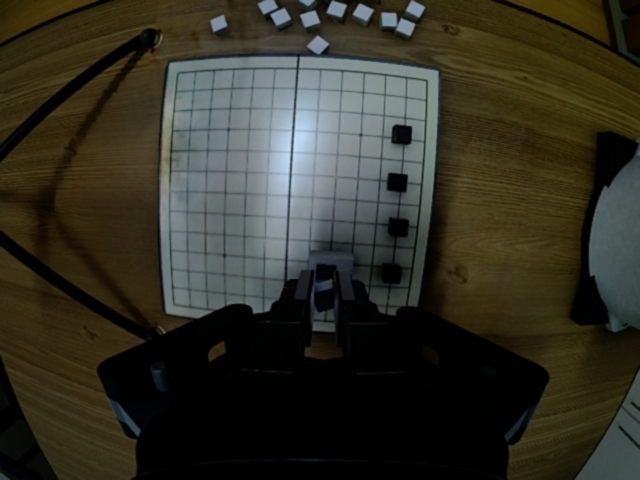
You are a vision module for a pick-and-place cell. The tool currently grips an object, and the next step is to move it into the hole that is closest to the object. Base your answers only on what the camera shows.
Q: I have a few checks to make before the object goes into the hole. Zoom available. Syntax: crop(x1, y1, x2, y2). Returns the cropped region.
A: crop(280, 240, 380, 340)
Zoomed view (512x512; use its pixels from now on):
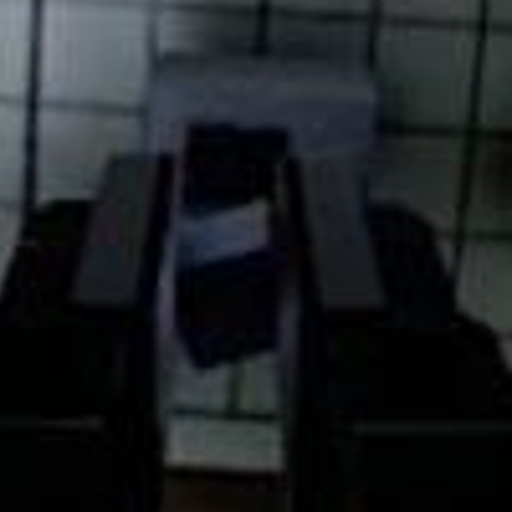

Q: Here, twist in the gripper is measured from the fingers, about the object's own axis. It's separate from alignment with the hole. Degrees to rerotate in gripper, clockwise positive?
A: +20°

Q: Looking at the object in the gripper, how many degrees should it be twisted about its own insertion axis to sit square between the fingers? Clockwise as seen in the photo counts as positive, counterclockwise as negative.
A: 20°

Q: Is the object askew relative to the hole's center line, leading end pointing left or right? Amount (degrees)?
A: 1° left

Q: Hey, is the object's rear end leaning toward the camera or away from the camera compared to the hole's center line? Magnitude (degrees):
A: 5° away

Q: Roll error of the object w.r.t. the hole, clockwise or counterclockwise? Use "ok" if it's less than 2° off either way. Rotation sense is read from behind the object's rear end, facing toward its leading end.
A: counterclockwise
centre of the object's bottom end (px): [231, 262]
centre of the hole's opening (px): [235, 174]
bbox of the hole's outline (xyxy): [180, 122, 291, 226]
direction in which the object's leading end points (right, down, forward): [0.01, -0.28, 0.96]
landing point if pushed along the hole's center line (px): [234, 176]
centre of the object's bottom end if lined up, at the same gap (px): [232, 260]
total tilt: 5°
